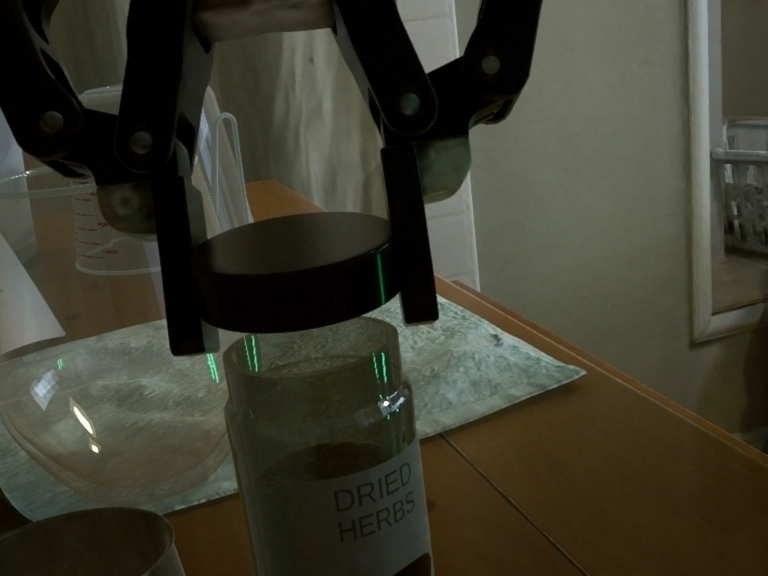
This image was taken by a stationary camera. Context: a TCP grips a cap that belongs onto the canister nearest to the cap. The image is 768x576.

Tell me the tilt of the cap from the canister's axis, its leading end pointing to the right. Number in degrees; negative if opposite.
1

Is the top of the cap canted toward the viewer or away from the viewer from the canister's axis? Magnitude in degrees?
Toward, 3°

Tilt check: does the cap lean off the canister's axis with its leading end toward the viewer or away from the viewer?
Away
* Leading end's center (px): (301, 293)
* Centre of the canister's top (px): (310, 343)
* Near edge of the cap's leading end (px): (306, 330)
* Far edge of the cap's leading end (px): (297, 263)
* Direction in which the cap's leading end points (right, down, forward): [0.12, 0.94, 0.33]
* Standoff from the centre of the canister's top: 12 mm
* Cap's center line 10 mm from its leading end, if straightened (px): (294, 248)
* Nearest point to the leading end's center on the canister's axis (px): (303, 292)
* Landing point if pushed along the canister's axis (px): (308, 344)
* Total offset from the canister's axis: 1 mm
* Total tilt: 3°
